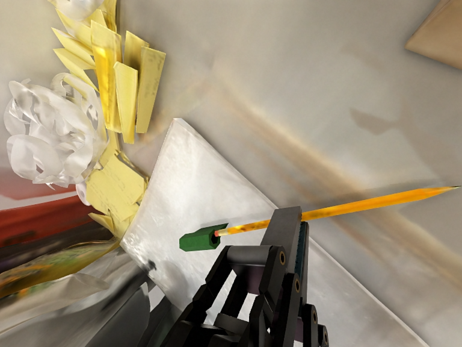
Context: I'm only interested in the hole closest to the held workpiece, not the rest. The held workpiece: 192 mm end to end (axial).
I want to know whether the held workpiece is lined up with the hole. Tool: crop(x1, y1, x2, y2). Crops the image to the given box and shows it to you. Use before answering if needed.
crop(170, 190, 270, 290)
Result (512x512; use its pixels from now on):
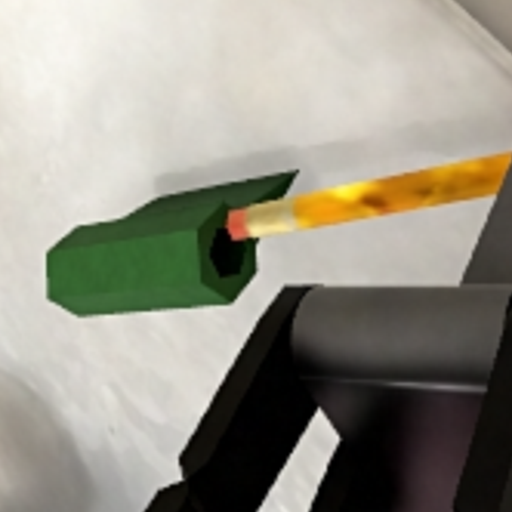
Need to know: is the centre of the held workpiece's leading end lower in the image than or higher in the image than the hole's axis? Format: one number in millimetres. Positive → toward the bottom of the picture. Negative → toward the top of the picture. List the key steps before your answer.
Leading end at (232, 225), hole at (228, 251)
Gap along the axis ≈ 2.1 mm
Pushed straight in, it lands at (225, 226)
Its miss has a component of 24.8 px toward the top of the picture
Scale that way ≈ 4.77 px/mm
Offset = 24.8 / 4.77 = 5.2 mm
=> -5.2
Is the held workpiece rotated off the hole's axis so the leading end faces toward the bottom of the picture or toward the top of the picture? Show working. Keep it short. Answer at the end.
Leading end at (232, 225)
50 mm back along its center line: (434, 186)
If it were straight, that would be at (424, 196)
The difference has a component of 9.0 px toward the top of the picture
At about 5.45 px/mm, that's 9.0 / 5.45 = 1.7 mm
Its tail end leans asin(1.7 / 50) = 2° that way, so its leading end points toward the bottom of the picture
=> down
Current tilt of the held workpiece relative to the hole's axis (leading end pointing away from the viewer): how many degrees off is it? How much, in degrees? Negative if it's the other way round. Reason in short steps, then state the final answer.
If it were straight, the held workpiece would be seen about 47° from end-on
It's seen about 53° from end-on
Its tail end leans 53 - 47 = 6° away from the viewer, so its leading end points toward the viewer
=> -6
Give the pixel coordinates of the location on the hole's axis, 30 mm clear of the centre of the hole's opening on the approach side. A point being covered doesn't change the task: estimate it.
(335, 237)
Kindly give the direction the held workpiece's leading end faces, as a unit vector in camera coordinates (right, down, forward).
[-0.83, 0.32, 0.45]
